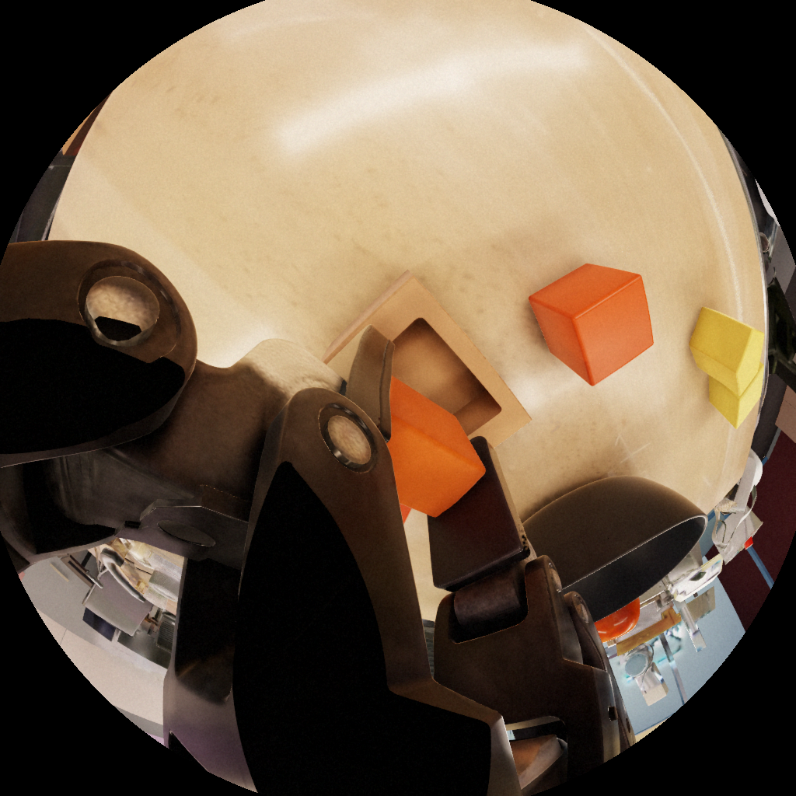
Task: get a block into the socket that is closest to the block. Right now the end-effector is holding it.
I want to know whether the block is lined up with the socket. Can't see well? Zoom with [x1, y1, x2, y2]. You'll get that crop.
[240, 170, 630, 560]
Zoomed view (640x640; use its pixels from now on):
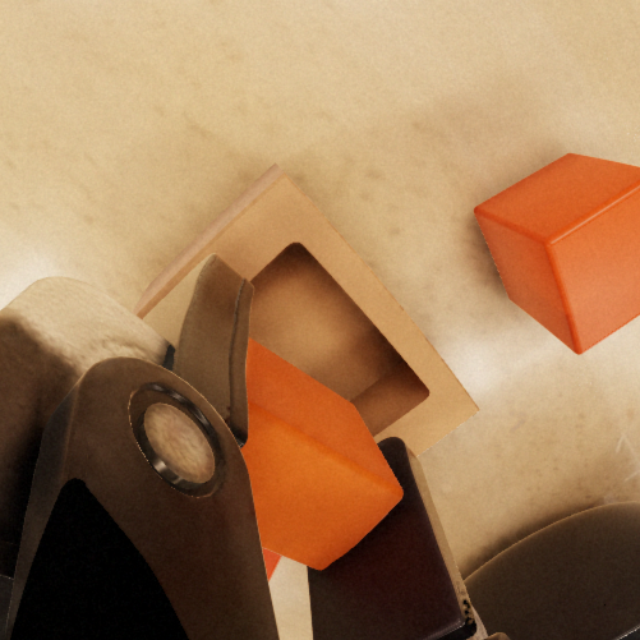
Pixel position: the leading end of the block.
[246, 396]
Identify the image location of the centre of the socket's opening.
[323, 363]
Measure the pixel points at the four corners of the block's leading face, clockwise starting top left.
[187, 296], [355, 404], [294, 477], [129, 386]
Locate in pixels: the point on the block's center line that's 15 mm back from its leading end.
[257, 438]
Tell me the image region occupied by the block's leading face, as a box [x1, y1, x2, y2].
[129, 296, 355, 477]
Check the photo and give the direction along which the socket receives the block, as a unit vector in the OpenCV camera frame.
[-0.02, -0.48, 0.88]
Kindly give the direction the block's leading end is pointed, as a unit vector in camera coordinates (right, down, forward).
[-0.14, -0.39, 0.91]
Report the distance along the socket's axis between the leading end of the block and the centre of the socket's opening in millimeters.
4.0 mm
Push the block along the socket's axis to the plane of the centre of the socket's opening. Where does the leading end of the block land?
[246, 385]
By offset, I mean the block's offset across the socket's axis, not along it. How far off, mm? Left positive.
14.7 mm
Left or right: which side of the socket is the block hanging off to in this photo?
left
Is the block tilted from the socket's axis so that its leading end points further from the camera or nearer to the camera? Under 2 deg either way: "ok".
further
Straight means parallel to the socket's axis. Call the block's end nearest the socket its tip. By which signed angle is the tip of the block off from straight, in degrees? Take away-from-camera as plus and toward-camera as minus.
+5°
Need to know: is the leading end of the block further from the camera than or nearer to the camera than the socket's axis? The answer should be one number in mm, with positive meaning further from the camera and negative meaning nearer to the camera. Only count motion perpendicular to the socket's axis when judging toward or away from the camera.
2.4
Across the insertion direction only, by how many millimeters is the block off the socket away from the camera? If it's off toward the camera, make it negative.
+2.4 mm
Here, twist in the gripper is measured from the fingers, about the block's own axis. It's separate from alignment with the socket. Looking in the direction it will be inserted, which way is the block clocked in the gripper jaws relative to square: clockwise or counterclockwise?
Counterclockwise
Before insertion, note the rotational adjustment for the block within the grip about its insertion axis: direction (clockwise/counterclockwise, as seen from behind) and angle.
Clockwise, 11°
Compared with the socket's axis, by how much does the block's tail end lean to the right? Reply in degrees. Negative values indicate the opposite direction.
8
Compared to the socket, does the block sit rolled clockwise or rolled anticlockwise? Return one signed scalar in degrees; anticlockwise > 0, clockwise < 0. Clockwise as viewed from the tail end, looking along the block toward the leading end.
11
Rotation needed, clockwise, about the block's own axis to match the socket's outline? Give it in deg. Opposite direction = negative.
11
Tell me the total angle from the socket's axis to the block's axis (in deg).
9 deg
